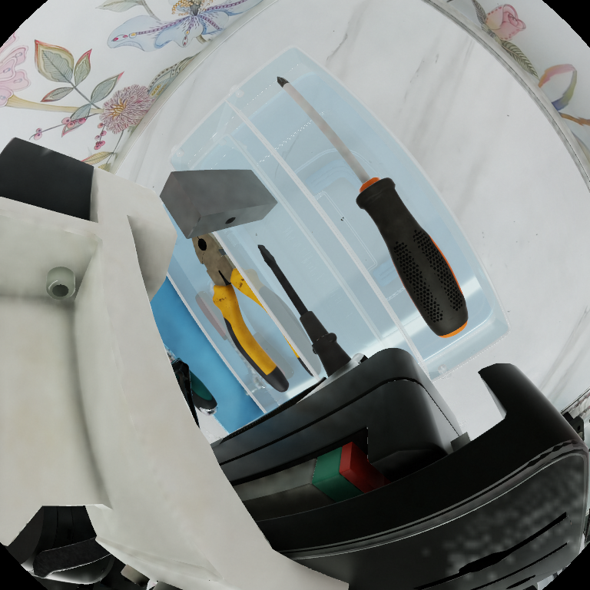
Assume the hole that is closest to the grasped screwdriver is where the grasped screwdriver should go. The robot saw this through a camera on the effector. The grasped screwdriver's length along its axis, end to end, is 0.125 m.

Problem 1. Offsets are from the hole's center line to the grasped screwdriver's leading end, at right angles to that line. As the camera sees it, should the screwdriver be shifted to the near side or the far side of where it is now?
the near side
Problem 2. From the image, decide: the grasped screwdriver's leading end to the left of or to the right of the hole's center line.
right
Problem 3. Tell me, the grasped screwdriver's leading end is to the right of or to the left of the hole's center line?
right
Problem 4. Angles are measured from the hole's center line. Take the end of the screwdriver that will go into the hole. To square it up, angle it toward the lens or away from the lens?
Toward the lens
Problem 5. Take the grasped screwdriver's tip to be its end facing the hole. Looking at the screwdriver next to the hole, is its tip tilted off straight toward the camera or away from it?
Its tip is tilted off away from the camera.
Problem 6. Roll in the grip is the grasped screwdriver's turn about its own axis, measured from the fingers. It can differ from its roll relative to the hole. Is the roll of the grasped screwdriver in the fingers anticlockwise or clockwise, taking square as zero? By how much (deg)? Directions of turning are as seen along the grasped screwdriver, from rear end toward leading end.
Hard to tell from this view: probably between 16° clockwise and 31° anticlockwise. A closer look or another angle would help.
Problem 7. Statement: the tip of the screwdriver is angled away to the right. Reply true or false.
true
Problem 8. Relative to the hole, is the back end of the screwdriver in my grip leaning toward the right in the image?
No
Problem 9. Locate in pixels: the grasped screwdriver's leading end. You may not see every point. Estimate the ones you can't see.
(260, 245)
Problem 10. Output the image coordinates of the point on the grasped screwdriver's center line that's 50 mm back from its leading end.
(307, 317)
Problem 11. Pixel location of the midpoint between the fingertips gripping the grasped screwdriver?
(348, 375)
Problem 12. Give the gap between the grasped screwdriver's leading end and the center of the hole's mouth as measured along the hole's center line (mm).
19.7 mm
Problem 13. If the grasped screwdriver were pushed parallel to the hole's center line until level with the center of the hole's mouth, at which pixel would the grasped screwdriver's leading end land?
(240, 218)
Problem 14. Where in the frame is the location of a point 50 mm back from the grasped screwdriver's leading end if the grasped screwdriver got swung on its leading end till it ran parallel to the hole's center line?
(313, 316)
